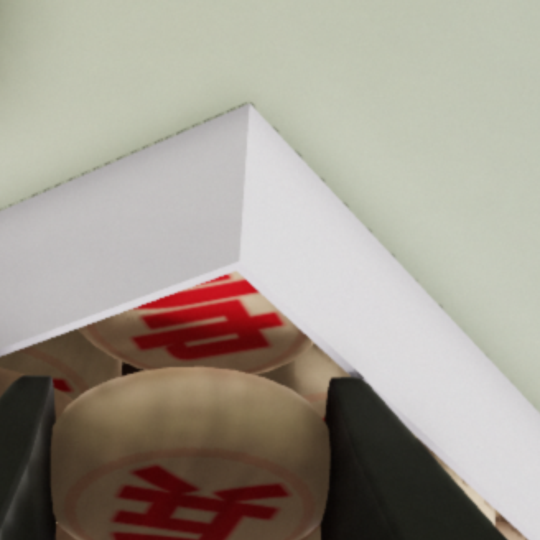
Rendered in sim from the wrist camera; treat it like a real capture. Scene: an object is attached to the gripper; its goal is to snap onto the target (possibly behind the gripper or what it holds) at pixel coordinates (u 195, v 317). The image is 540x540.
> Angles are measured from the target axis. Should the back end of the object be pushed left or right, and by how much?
Left, 4°

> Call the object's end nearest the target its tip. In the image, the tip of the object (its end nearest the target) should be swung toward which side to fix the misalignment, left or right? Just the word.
right

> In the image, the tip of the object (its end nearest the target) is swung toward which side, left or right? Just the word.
left

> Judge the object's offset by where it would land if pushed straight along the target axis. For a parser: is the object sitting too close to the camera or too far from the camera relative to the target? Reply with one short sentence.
It is too far from the camera.

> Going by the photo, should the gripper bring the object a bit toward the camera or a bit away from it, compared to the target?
A bit toward the camera, 4.3 mm.

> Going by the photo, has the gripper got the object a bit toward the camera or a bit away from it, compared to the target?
A bit away from the camera, 4.3 mm.
